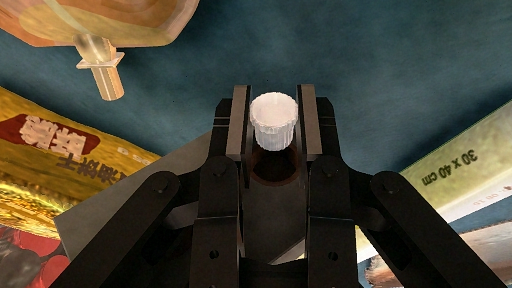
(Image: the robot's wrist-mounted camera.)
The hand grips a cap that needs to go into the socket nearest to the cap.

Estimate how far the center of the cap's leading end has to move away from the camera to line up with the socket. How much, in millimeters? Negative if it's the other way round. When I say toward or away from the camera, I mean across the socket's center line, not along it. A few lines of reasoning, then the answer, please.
Leading end at (274, 137), socket at (274, 161)
Gap along the axis ≈ 11.3 mm
Pushed straight in, it lands at (274, 152)
Its miss has a component of 8.9 px away from the camera
Scale that way ≈ 1.83 px/mm
Offset = 8.9 / 1.83 = 4.9 mm
Answer: -4.9
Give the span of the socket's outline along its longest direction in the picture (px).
48
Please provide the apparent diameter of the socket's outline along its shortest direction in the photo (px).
39
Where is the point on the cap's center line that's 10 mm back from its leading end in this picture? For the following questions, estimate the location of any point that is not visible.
(273, 121)
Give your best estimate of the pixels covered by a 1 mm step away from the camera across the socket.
1.9
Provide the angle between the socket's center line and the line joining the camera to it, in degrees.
35
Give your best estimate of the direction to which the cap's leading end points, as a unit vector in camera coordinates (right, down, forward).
[0.05, 0.61, 0.79]
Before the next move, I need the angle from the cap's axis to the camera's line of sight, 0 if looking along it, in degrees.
38
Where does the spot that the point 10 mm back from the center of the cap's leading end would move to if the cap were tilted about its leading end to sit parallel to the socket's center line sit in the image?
(273, 121)
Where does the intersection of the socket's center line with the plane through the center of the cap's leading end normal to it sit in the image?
(274, 146)
